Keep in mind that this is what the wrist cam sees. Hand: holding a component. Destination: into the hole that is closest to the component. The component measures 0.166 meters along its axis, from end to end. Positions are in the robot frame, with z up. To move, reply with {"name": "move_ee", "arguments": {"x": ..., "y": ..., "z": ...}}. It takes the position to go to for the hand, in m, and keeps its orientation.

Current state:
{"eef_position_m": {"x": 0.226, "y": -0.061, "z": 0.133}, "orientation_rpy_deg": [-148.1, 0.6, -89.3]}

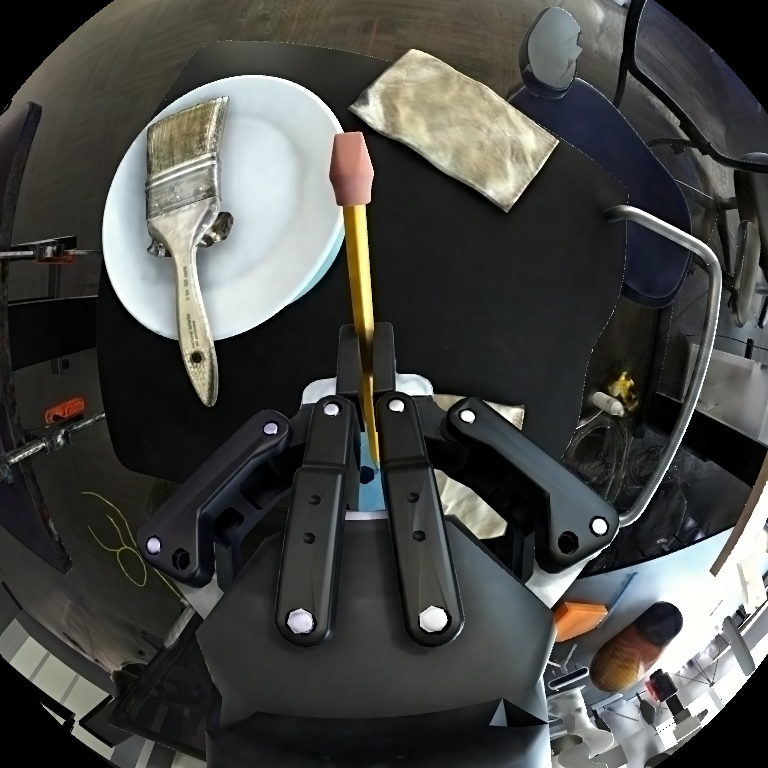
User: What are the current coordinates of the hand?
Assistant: {"x": 0.226, "y": -0.061, "z": 0.133}

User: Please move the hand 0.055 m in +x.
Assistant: {"name": "move_ee", "arguments": {"x": 0.281, "y": -0.061, "z": 0.133}}
